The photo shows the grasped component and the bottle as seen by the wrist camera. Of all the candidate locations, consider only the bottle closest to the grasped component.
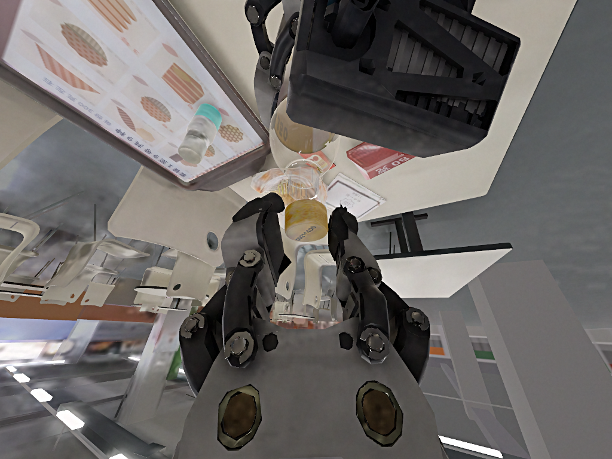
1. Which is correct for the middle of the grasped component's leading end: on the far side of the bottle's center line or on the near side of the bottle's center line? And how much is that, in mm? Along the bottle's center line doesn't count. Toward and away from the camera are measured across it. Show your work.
Leading end at (305, 211), bottle at (303, 191)
Gap along the axis ≈ 16.0 mm
Pushed straight on, it lands at (306, 194)
Its miss has a component of 2.6 px to the far side
Scale that way ≈ 0.9 px/mm
Offset = 2.6 / 0.9 = 2.9 mm
Answer: far side, 2.9 mm
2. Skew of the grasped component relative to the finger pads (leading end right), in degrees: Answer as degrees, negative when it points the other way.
-1
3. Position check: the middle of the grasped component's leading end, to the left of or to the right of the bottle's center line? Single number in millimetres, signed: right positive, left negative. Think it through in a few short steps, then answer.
Leading end at (305, 211), bottle at (303, 191)
Gap along the axis ≈ 16.0 mm
Pushed straight on, it lands at (306, 194)
Its miss has a component of 3.5 px right
Scale that way ≈ 1.36 px/mm
Offset = 3.5 / 1.36 = 2.6 mm
Answer: 2.6
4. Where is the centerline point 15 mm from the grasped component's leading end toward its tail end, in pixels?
(306, 230)
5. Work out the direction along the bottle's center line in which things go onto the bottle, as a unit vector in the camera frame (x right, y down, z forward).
[0.03, -0.87, 0.48]
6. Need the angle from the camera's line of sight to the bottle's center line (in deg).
49 degrees
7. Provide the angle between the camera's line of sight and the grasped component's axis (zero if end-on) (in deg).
55 degrees
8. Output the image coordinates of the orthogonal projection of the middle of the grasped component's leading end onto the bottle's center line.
(302, 209)
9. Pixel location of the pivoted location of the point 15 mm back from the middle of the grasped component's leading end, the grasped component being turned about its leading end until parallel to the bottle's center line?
(305, 230)
